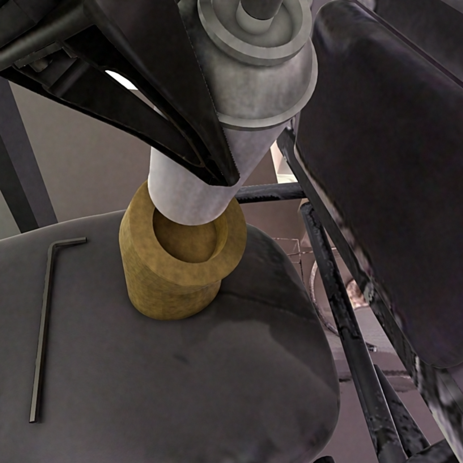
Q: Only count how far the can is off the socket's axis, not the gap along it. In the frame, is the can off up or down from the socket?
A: up
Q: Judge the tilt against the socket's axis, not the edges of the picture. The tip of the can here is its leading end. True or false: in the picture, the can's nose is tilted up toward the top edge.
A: True
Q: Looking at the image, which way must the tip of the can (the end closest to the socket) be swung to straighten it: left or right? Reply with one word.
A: left
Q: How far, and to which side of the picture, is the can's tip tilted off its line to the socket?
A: 11° to the right
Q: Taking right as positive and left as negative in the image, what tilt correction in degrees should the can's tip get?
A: -11°
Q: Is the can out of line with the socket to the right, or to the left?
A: left
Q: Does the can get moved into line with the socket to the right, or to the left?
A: right
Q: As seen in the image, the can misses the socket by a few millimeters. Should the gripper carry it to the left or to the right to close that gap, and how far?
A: To the right, 9 mm
